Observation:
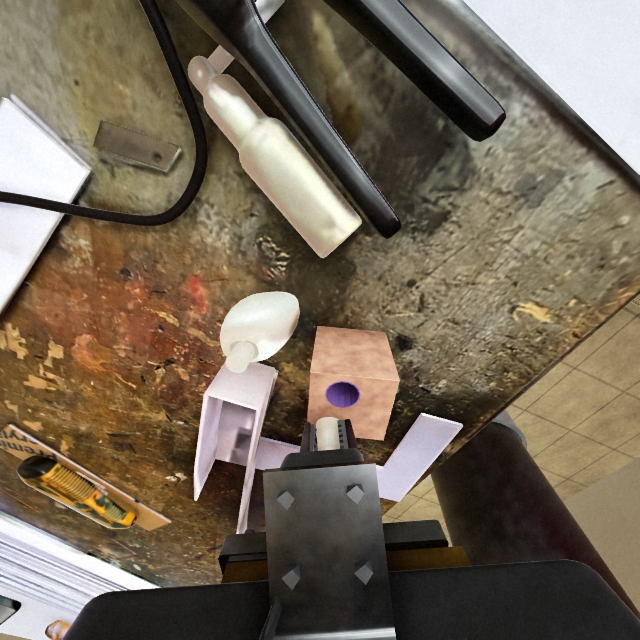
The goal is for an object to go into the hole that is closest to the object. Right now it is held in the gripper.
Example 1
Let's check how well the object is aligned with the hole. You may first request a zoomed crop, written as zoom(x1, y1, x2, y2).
zoom(280, 370, 390, 480)
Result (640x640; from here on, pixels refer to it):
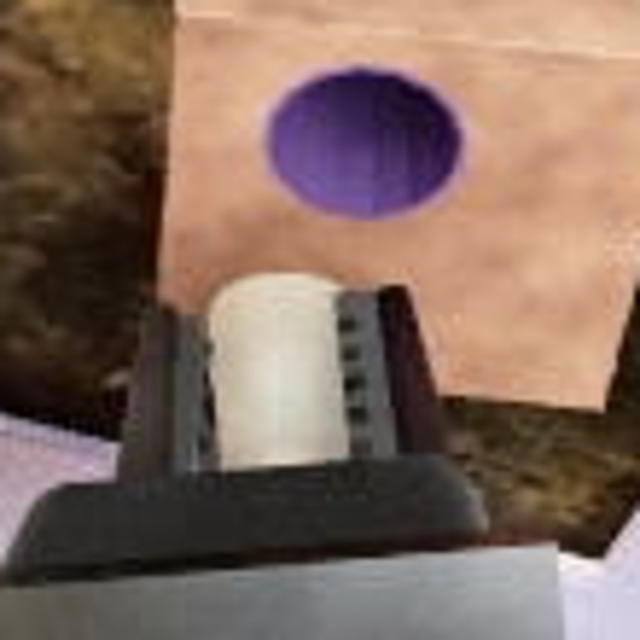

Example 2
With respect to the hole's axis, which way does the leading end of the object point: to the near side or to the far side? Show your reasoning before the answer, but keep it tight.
Leading end at (280, 308)
10 mm back along its center line: (285, 408)
If it were straight, that would be at (276, 393)
The difference has a component of 17.1 px to the far side
At about 7.17 px/mm, that's 17.1 / 7.17 = 2.4 mm
Its tail end leans asin(2.4 / 10) = 14° that way, so its leading end points to the near side
Answer: Near side

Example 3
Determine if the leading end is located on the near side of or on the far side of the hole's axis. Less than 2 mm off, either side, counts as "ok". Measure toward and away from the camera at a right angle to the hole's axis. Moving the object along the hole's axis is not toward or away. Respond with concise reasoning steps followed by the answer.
Leading end at (280, 308), hole at (364, 144)
Gap along the axis ≈ 11.4 mm
Pushed straight in, it lands at (284, 222)
Its miss has a component of 81.1 px to the far side
Scale that way ≈ 7.11 px/mm
Offset = 81.1 / 7.11 = 11.4 mm
Answer: Far side
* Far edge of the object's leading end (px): (279, 342)
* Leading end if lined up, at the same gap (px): (365, 228)
